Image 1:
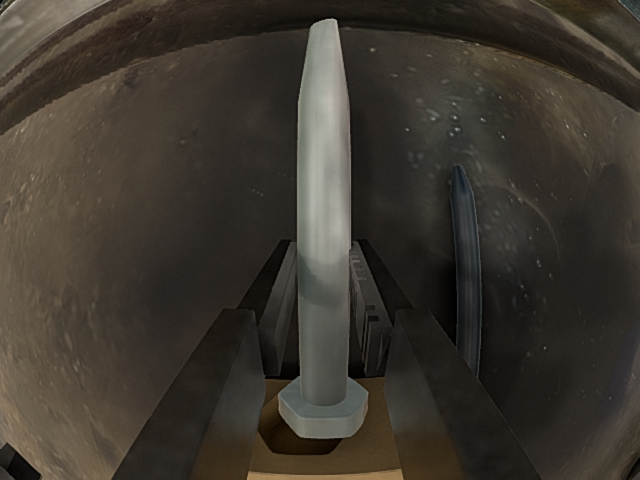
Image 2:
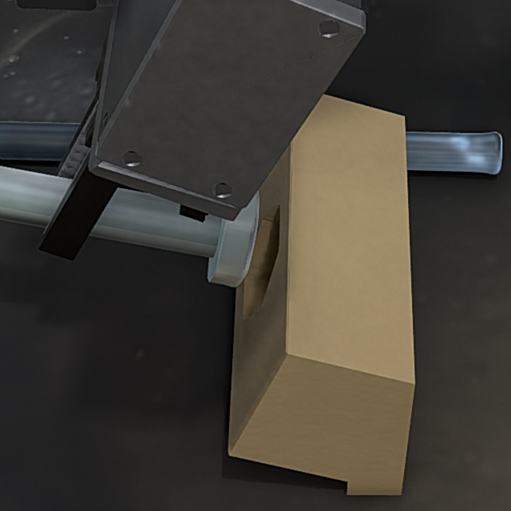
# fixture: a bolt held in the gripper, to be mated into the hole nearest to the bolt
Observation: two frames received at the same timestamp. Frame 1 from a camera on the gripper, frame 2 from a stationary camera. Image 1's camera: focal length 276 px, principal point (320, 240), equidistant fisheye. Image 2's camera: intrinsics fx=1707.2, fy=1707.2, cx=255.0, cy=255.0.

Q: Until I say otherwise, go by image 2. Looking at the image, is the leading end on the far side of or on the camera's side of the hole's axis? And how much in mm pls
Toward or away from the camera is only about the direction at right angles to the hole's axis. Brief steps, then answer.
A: Image 2: leading end at (252, 238), hole at (261, 263)
Image 1: leading end at (323, 415), hole at (301, 420)
Let g be the gap along the axis, d the offset away from image 2's camera, and s the offset downward in image 2
s ≈ -7.2 mm
In image 2 it looks 5.0 mm out along the axis: 0.97 g + 0.23 d = 5.0
In image 1 it looks 9.1 mm across the axis (right is positive): 0.76 d - 0.65 s = 9.1
Solving: g = 3.8 mm, d = 5.8 mm
=> far side, 5.8 mm
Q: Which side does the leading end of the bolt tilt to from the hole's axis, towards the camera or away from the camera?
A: towards
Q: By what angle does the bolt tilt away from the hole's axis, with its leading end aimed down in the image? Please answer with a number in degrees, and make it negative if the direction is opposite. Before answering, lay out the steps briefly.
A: Leading end at (252, 238)
50 mm back along its center line: (107, 212)
If it were straight, that would be at (110, 203)
The difference has a component of 9.8 px down in the image
At about 2.99 px/mm, that's 9.8 / 2.99 = 3.3 mm
Its back end leans asin(3.3 / 50) = 4° that way, so its leading end points up in the image
=> -4
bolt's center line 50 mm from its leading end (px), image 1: (324, 301)
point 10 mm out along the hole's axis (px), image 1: (300, 404)
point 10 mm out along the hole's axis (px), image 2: (233, 256)
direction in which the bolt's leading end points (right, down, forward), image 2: [0.98, 0.18, 0.13]
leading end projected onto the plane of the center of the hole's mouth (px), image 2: (262, 241)
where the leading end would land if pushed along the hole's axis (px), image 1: (323, 421)
